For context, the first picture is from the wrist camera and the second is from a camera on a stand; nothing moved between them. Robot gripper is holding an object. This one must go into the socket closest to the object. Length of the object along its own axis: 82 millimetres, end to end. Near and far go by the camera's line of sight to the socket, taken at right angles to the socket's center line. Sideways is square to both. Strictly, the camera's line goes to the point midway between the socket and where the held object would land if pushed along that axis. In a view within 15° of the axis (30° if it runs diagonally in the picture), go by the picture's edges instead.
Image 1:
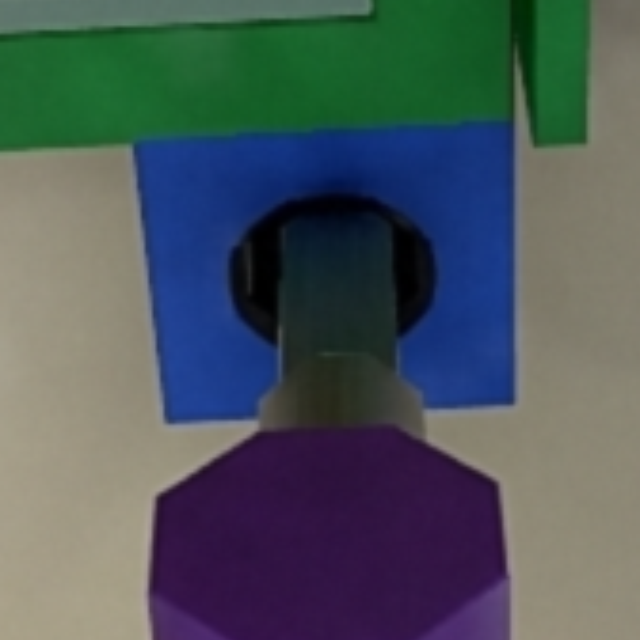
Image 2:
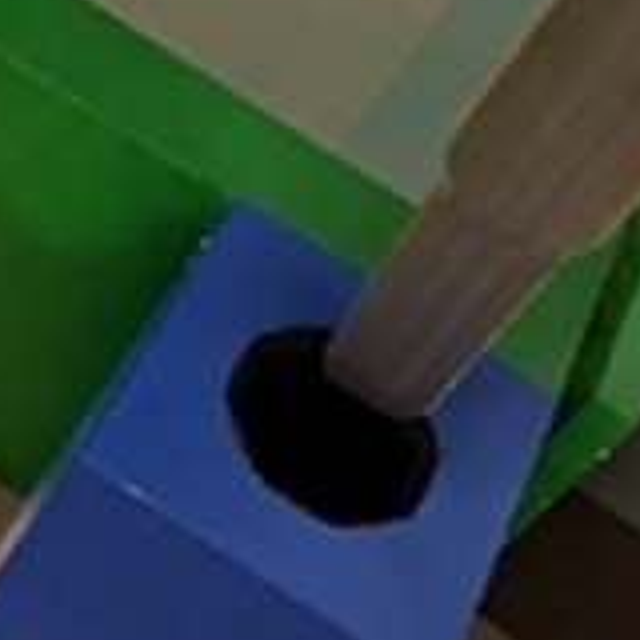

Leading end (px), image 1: [337, 245]
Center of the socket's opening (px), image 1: [332, 278]
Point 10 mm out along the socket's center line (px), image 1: [335, 360]
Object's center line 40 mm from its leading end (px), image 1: [346, 601]
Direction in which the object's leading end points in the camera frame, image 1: [-0.04, -0.56, 0.83]
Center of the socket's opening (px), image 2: [333, 424]
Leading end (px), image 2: [372, 371]
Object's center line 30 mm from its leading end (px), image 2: [600, 95]
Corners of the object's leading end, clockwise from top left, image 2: [346, 313], [430, 367], [400, 432], [313, 377]
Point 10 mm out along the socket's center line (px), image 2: [398, 349]
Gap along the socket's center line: 1.8 mm
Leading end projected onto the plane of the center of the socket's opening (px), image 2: [361, 384]
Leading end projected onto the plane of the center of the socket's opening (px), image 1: [336, 231]
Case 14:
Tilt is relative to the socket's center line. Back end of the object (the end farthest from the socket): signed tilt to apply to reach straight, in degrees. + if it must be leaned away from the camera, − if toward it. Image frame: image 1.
3°
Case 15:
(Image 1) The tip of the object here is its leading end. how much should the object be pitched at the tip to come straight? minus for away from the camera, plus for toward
+3°
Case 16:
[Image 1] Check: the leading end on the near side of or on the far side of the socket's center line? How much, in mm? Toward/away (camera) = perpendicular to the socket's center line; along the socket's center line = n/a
Near side, 4.4 mm
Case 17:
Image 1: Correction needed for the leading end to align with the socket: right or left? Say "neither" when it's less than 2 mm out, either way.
neither
